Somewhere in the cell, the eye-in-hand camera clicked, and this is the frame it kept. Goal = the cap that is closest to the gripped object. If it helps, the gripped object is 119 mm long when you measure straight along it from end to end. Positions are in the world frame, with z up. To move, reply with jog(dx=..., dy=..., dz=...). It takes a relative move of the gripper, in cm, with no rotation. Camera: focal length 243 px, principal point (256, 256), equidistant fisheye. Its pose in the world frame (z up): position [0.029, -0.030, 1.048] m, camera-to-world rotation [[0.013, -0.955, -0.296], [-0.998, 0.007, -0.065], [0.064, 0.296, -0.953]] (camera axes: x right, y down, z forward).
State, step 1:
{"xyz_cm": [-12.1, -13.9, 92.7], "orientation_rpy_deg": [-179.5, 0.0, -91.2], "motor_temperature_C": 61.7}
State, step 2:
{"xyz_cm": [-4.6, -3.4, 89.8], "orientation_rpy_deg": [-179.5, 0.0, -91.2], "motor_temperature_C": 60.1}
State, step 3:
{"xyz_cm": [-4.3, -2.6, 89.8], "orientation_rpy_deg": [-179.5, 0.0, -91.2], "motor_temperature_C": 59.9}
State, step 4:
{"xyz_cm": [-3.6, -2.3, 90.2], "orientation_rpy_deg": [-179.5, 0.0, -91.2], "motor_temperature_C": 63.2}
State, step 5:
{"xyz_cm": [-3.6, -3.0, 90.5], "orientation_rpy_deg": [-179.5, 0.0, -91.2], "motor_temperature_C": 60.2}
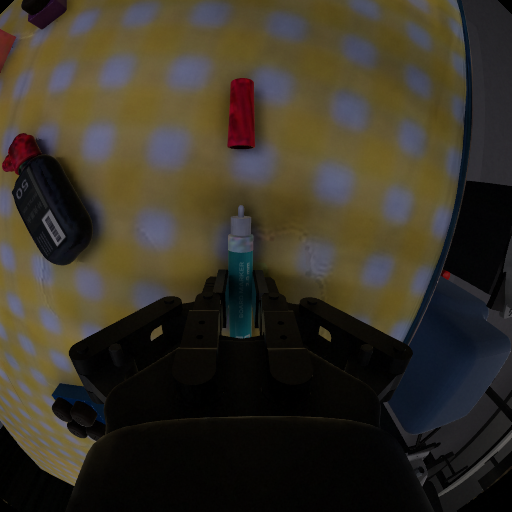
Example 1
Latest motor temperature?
60.2 C
